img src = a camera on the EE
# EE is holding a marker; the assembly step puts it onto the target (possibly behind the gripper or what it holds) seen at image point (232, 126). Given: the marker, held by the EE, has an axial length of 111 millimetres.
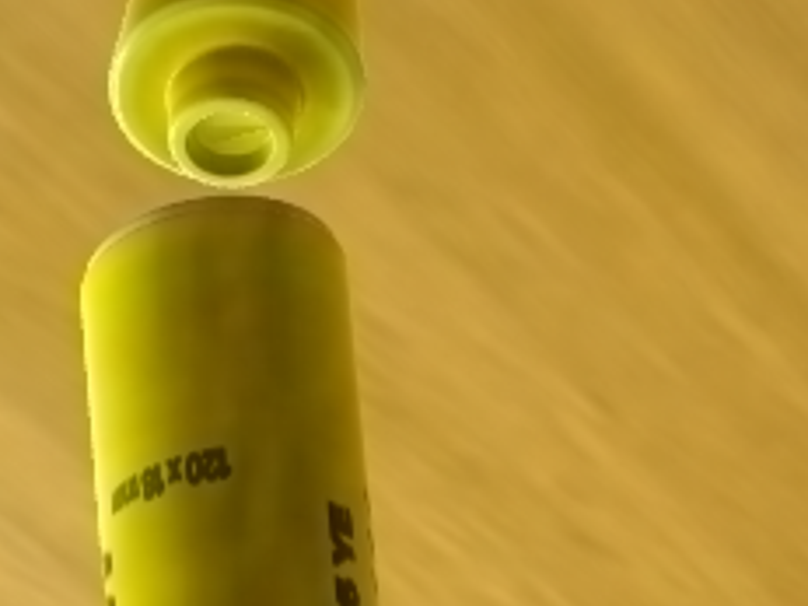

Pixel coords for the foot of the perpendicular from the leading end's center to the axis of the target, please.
(216, 283)
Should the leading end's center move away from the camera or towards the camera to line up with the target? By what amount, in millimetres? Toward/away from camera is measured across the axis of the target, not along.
Away, 2 mm
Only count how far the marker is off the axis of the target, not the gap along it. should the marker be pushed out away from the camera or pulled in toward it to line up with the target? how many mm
pushed out away from the camera, 2 mm
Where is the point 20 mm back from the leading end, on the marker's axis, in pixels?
(233, 522)
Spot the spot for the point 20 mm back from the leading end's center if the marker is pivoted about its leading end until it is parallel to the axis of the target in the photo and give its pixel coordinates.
(189, 489)
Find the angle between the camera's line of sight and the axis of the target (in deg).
44°
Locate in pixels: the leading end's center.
(211, 264)
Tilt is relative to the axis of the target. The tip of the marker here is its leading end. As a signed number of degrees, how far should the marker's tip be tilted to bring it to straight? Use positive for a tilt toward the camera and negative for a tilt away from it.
-11°
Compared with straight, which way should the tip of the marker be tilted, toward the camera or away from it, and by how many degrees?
Away from the camera, 11°
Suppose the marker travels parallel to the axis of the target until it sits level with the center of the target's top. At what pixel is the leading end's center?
(227, 107)
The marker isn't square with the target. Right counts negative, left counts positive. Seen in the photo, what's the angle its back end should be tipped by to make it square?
9°
